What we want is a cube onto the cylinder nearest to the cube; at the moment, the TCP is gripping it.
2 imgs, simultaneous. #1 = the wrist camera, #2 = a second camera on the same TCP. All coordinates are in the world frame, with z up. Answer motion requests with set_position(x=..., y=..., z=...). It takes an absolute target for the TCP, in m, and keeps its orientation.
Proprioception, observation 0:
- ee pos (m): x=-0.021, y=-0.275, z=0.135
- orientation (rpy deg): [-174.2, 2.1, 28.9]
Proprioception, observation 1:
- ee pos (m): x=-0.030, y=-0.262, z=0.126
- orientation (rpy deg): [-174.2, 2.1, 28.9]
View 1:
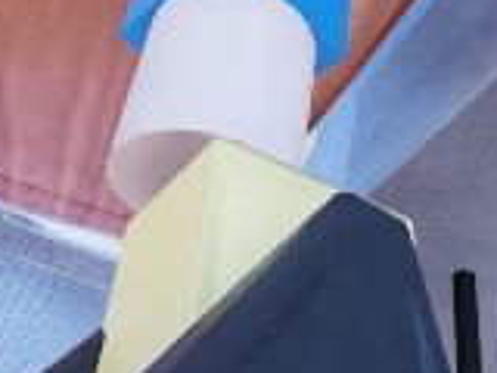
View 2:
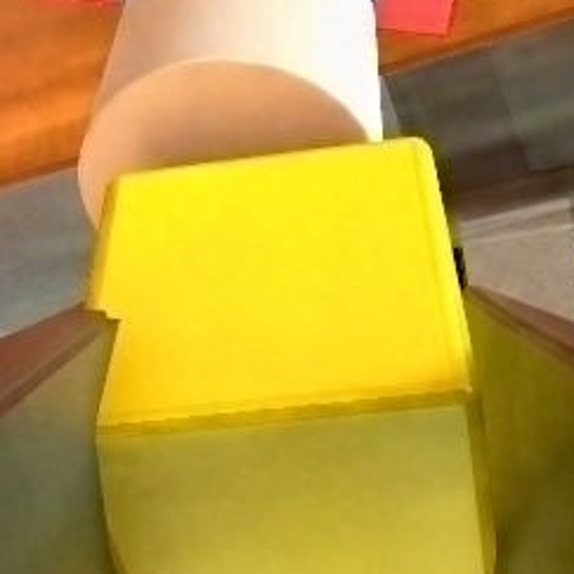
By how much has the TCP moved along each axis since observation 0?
x=-0.009, y=0.013, z=-0.009

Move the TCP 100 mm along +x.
set_position(x=0.070, y=-0.262, z=0.126)
